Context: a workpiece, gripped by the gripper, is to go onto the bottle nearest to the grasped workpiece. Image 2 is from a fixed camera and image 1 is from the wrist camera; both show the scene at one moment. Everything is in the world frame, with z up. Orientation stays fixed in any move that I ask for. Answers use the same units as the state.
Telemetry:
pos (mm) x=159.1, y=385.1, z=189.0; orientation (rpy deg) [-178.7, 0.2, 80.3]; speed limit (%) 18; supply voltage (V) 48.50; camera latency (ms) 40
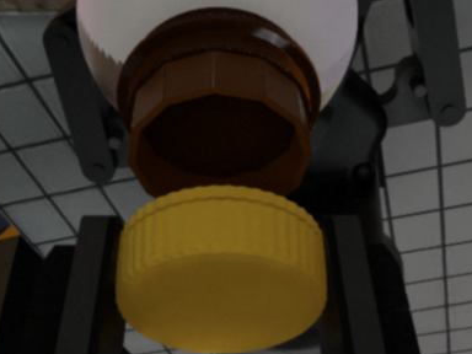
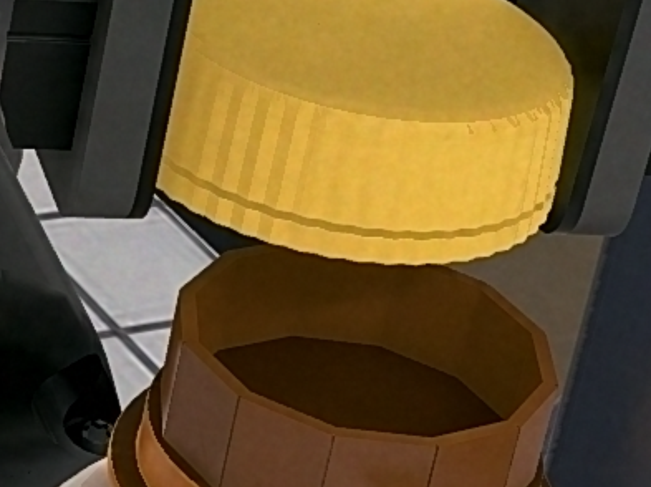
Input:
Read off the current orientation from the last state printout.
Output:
[-178.7, 0.2, 80.3]
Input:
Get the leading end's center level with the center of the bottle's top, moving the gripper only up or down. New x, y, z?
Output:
x=159.1, y=385.1, z=180.2
